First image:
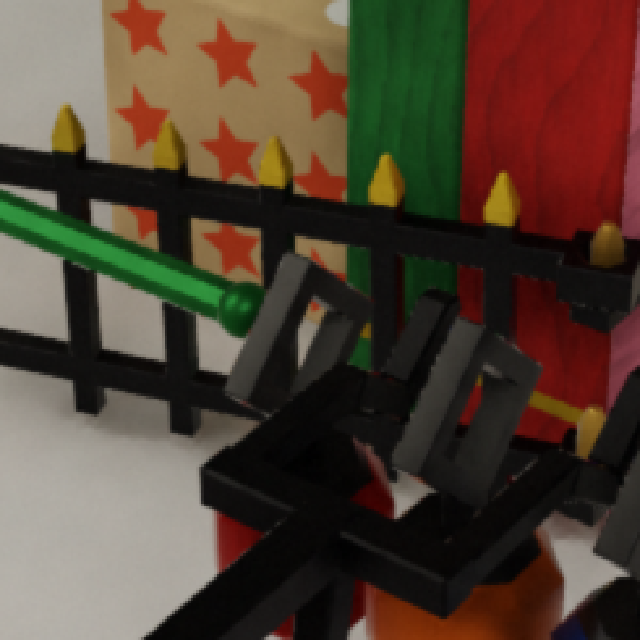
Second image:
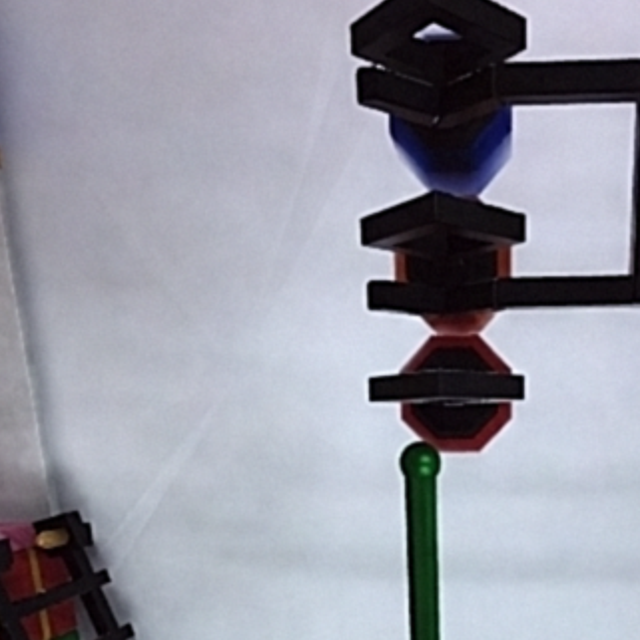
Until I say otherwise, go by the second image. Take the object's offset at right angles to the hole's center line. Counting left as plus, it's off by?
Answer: 3 mm
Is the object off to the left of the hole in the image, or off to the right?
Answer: It's off to the left.
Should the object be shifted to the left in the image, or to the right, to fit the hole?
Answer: It should be shifted to the right.
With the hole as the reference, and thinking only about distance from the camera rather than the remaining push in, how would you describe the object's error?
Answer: Further from the camera than the target
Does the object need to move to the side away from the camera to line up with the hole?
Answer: No
